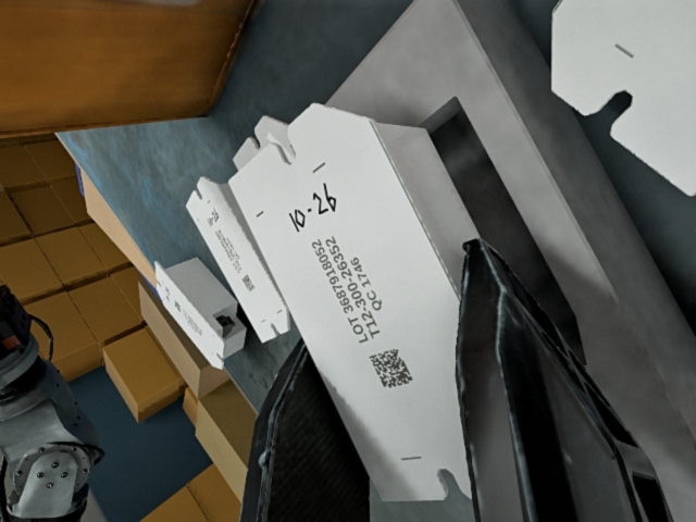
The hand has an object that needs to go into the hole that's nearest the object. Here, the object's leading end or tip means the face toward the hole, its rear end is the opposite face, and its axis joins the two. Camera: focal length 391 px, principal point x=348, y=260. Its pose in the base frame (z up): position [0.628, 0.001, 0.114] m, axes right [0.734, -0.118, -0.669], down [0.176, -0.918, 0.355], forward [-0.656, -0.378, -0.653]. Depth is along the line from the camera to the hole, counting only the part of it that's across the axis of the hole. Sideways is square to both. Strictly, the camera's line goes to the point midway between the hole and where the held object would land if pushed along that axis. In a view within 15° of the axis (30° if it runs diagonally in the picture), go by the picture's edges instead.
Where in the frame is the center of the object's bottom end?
x=416, y=279

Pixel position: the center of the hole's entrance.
x=451, y=266

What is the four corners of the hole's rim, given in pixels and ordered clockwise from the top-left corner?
x=340, y=188, x=455, y=95, x=607, y=374, x=447, y=388

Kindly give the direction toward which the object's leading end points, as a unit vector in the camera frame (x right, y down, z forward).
[0.54, -0.23, 0.81]

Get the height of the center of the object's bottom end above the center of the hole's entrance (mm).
6.3

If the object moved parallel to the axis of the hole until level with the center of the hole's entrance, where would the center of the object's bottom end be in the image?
x=429, y=270

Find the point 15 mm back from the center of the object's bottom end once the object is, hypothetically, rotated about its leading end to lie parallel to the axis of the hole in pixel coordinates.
x=380, y=304

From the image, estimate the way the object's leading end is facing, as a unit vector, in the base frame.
[-0.18, -0.16, -0.97]

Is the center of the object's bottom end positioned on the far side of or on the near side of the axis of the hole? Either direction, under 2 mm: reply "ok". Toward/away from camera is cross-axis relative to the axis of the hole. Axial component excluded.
Far side

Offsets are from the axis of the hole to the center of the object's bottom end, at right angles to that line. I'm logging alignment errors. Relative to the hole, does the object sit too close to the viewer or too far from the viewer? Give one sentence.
It sits too far from the viewer.

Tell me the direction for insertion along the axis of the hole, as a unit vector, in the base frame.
[0.00, 0.00, -1.00]

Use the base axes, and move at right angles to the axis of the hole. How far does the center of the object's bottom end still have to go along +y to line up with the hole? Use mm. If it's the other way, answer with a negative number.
2.7

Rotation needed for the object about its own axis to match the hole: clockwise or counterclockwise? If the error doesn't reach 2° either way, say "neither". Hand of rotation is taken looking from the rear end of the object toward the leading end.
neither

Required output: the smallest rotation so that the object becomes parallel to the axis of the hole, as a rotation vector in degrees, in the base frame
[9, -10, 0]

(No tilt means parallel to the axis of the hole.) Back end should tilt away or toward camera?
away

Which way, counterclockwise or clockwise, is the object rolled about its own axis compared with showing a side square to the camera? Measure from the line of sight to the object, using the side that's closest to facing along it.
Clockwise
